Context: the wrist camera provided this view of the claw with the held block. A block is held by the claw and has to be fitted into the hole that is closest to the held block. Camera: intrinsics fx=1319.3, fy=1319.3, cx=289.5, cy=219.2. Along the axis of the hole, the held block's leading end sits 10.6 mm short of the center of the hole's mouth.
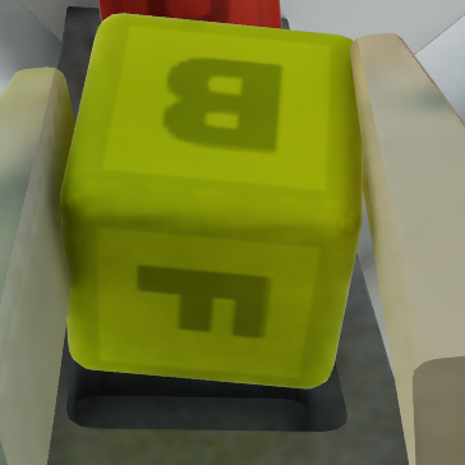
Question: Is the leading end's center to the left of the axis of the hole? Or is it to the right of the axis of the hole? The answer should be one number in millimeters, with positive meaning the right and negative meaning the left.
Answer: 0.1
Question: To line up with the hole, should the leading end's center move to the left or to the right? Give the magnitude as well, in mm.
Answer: Left, 0.1 mm
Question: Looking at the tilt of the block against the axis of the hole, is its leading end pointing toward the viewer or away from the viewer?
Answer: Away
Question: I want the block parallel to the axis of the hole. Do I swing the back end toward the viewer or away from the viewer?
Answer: Away
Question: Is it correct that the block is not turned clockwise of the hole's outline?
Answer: No
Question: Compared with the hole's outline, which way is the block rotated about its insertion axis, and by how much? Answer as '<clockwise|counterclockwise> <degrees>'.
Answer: clockwise 6
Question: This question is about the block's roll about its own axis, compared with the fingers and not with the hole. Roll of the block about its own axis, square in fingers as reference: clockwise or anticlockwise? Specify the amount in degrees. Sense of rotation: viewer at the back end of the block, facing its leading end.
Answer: Clockwise, 6 deg
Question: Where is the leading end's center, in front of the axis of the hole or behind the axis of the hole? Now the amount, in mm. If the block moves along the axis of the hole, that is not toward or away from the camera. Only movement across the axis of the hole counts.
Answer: In front, 0.1 mm
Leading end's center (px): [209, 287]
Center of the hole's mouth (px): [204, 351]
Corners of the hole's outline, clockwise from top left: [77, 282], [318, 289], [351, 432], [64, 428]
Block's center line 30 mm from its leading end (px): [221, 130]
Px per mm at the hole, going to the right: 7.1
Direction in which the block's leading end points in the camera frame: [-0.09, 0.67, 0.74]
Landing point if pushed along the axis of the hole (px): [204, 352]
